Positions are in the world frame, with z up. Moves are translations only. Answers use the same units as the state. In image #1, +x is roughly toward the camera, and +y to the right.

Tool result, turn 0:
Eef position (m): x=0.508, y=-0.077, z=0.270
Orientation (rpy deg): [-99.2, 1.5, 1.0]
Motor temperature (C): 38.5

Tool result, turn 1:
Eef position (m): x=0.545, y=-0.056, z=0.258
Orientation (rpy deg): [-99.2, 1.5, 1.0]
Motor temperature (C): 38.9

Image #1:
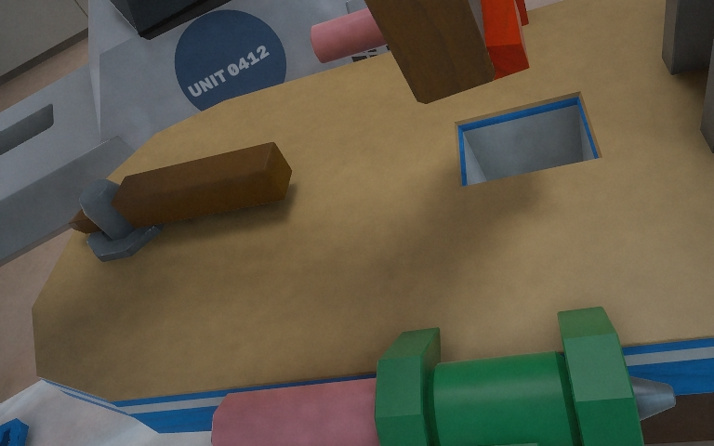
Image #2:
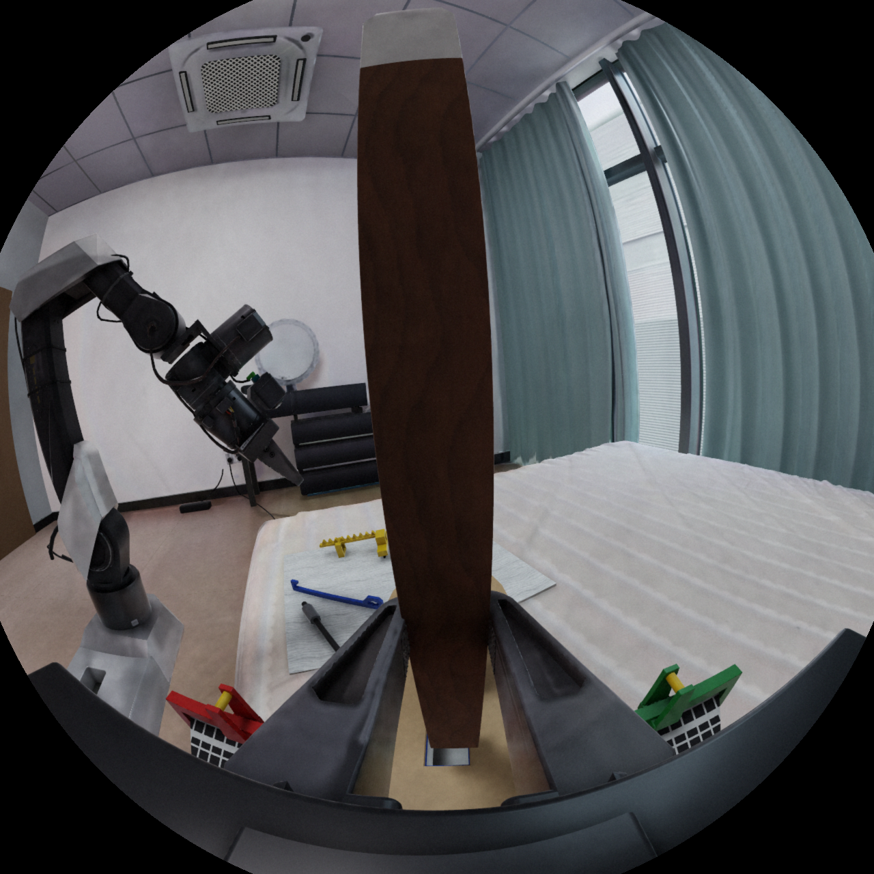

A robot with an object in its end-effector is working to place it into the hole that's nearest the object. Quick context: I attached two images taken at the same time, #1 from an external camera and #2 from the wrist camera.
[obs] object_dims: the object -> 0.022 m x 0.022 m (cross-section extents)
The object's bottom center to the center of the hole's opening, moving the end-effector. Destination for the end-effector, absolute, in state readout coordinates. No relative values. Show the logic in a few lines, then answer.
Now at x=0.545, y=-0.056, z=0.258
Move by x=-0.005, y=0.006, z=-0.029
x: 0.545 - 0.005 = 0.540
y: -0.056 + 0.006 = -0.050
z: 0.258 - 0.029 = 0.229
Final answer: x=0.540, y=-0.050, z=0.229

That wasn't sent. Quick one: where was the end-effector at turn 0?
x=0.508, y=-0.077, z=0.270

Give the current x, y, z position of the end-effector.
x=0.545, y=-0.056, z=0.258

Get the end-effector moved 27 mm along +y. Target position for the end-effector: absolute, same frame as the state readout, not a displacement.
x=0.545, y=-0.029, z=0.258
